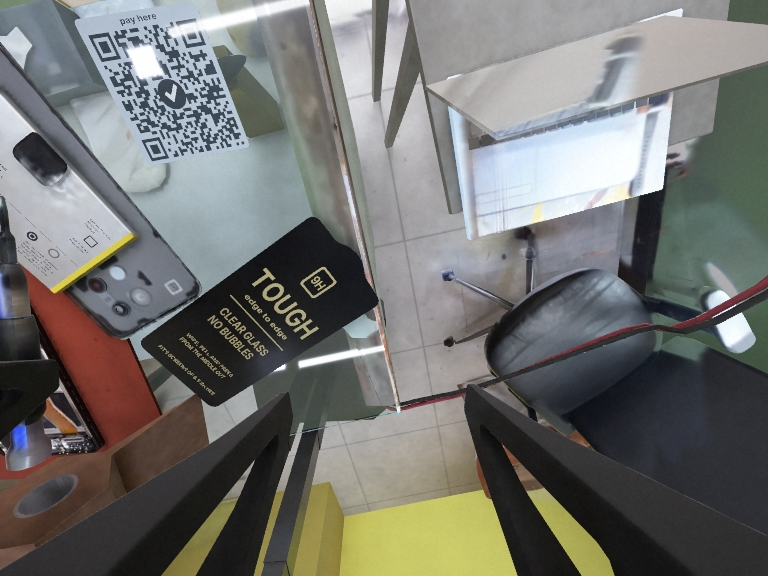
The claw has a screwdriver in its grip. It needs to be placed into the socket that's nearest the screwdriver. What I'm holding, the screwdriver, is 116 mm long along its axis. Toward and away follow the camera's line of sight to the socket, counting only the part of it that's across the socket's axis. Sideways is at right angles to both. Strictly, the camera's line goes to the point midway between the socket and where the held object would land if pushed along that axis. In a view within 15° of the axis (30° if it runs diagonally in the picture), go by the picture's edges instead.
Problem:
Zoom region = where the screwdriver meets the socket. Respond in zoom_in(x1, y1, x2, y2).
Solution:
zoom_in(0, 390, 140, 530)
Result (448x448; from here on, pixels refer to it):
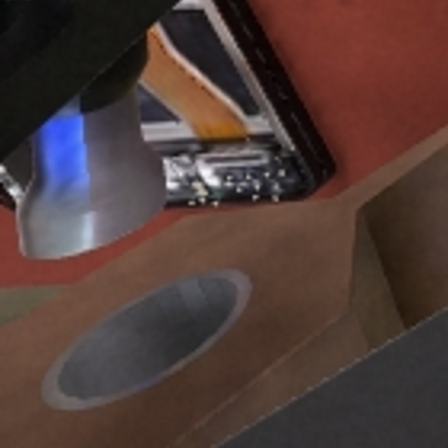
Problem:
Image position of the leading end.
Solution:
(97, 224)
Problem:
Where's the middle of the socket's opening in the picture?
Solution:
(152, 334)
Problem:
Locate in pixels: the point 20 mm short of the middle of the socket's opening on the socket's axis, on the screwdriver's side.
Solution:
(103, 239)
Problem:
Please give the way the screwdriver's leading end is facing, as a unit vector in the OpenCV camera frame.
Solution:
[-0.10, 0.99, 0.14]
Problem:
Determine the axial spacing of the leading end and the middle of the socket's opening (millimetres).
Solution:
21.1
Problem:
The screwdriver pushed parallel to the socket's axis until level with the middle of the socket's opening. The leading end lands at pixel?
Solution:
(149, 325)
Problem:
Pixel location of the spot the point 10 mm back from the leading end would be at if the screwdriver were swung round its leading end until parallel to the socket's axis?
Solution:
(71, 172)
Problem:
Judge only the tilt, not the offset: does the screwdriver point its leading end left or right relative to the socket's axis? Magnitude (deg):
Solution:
10 deg left
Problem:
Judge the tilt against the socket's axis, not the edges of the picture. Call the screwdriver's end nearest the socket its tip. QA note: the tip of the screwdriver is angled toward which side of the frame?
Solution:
Left
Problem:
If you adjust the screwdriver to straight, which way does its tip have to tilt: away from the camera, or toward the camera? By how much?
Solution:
Away from the camera, 4 degrees
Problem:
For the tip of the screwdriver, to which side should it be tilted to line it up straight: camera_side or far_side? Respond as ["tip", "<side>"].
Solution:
["tip", "far_side"]
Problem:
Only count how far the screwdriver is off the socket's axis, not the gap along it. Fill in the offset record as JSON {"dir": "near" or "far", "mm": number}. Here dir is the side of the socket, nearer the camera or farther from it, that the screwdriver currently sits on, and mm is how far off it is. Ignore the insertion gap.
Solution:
{"dir": "far", "mm": 2.3}
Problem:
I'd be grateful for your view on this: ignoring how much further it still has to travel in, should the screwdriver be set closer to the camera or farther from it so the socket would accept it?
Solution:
closer
